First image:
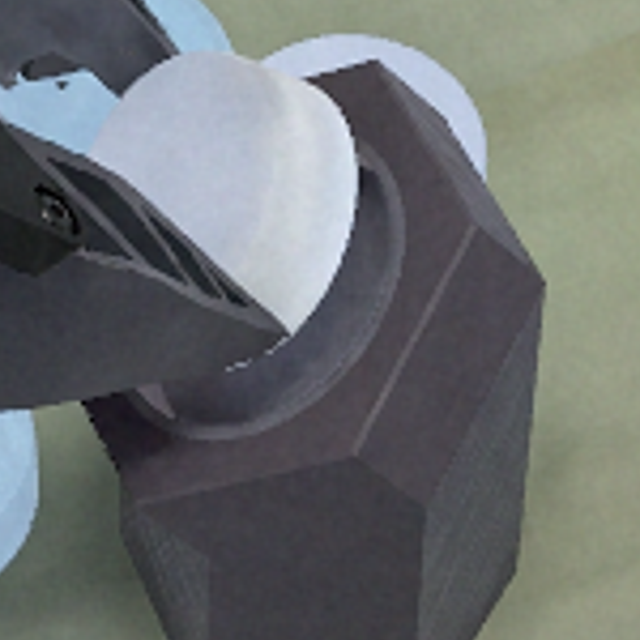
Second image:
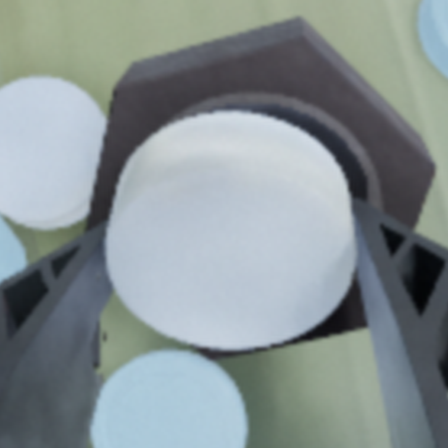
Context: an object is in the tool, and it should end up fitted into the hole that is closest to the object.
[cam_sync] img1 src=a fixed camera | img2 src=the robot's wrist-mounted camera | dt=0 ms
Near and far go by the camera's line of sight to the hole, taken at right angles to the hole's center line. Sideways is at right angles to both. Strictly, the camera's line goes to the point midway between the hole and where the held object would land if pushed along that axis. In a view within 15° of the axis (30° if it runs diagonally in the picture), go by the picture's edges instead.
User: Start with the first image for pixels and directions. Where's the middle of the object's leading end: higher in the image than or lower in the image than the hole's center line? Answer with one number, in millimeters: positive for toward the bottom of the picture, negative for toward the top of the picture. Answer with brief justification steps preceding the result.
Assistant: Leading end at (251, 224), hole at (253, 278)
Gap along the axis ≈ 5.0 mm
Pushed straight in, it lands at (276, 244)
Its miss has a component of 40.9 px toward the top of the picture
Scale that way ≈ 9.32 px/mm
Offset = 40.9 / 9.32 = 4.4 mm
Answer: -4.4
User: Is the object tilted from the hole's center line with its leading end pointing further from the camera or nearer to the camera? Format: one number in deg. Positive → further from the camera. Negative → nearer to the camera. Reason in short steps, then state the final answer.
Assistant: If it were straight, the object would be seen about 43° from end-on
It's seen about 50° from end-on
Its rear end leans 50 - 43 = 7° further from the camera, so its leading end points nearer to the camera
Answer: -7
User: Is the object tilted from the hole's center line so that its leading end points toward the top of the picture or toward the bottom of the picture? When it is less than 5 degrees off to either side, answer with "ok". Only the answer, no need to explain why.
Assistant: up
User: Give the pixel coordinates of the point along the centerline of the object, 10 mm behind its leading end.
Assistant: (183, 197)
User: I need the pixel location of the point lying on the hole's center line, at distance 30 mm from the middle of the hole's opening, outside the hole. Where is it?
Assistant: (97, 156)
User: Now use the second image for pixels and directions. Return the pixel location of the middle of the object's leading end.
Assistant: (232, 209)
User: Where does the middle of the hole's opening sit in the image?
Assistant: (253, 216)
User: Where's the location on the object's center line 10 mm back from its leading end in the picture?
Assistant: (230, 258)
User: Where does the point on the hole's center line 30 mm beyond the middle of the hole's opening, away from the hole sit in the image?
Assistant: (242, 333)
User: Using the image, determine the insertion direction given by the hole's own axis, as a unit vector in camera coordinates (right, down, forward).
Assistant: [0.10, -0.22, 0.97]
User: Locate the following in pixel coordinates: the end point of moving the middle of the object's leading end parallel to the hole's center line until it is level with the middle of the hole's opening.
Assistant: (234, 194)
